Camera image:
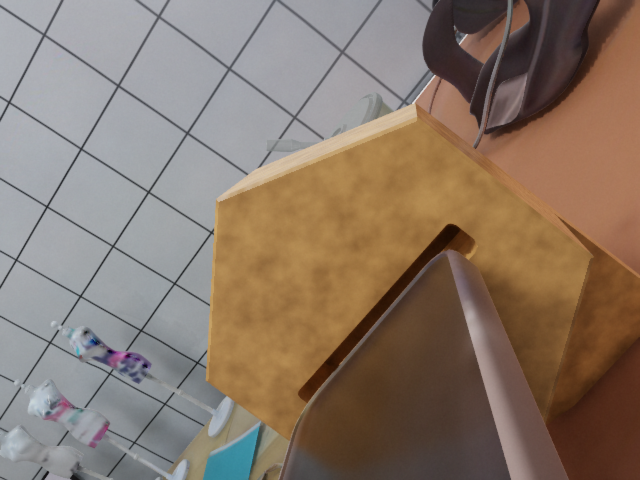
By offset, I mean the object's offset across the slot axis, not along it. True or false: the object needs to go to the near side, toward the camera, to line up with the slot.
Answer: True

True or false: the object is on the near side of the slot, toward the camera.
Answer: False

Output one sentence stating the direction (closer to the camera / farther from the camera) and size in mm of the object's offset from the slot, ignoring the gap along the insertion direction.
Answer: The object is 3.8 mm farther from the camera.

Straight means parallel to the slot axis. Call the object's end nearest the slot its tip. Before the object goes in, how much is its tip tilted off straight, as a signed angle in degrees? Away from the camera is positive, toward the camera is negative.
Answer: +2°
